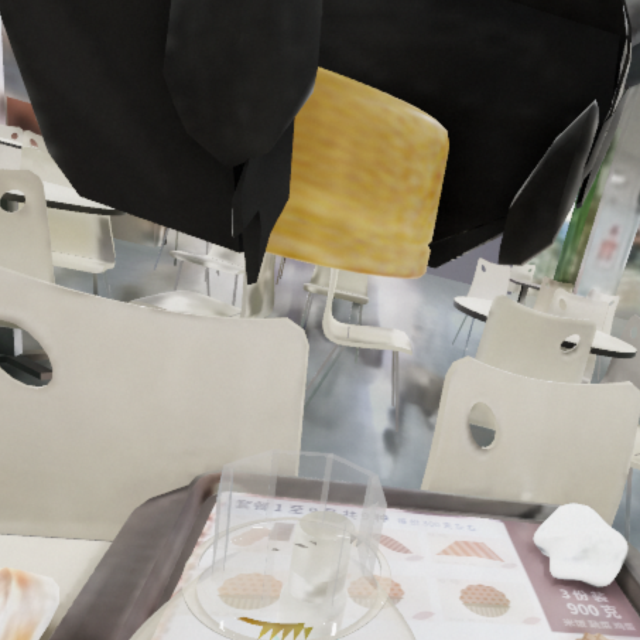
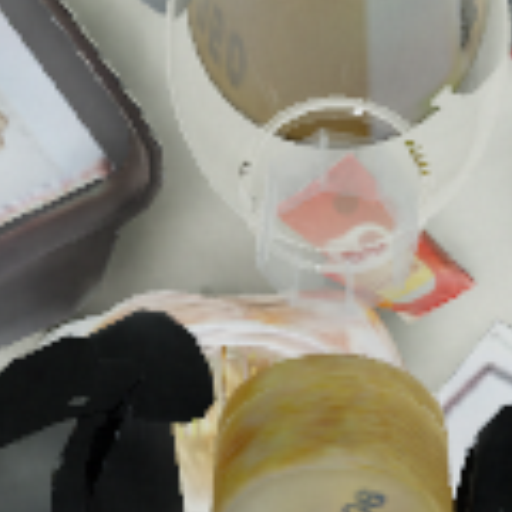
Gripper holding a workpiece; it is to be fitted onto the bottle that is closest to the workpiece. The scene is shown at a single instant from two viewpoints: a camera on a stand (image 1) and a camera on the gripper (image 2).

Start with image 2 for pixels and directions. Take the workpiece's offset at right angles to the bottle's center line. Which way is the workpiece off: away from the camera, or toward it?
away

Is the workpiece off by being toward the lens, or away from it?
Away from the lens, 4 mm.

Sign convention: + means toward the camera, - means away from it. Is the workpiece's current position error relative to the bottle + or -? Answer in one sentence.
The error is -.
